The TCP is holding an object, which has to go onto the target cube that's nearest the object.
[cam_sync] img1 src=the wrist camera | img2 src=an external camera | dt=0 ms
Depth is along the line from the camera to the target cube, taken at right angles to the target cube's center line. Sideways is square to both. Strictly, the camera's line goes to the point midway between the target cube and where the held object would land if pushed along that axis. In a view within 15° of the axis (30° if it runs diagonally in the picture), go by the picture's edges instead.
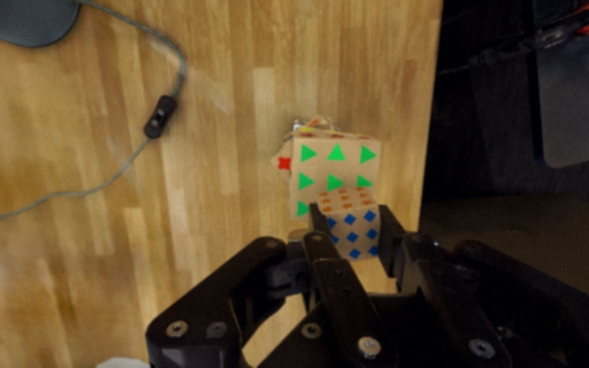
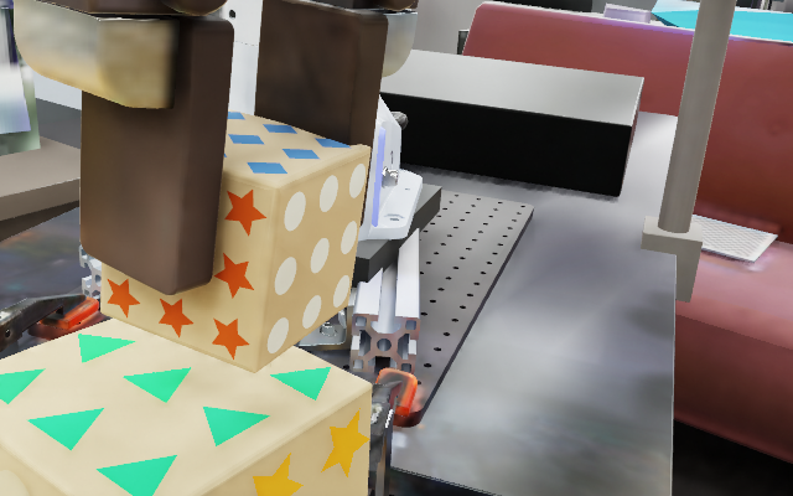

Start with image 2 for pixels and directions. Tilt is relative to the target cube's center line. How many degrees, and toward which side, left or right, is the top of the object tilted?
4 degrees, right

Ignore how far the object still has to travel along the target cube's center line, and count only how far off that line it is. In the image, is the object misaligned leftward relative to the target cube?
No

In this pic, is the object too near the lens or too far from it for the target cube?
Too near

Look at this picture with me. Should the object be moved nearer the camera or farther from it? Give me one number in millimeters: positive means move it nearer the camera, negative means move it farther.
-7.1 mm

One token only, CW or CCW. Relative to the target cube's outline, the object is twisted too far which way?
CCW

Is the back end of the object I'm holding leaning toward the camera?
Yes.

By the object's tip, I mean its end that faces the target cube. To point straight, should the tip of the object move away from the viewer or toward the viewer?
toward

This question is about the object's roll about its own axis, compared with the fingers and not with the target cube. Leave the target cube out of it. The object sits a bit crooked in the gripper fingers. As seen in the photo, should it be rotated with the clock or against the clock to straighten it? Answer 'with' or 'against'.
with

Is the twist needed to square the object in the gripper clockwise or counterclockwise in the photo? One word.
clockwise
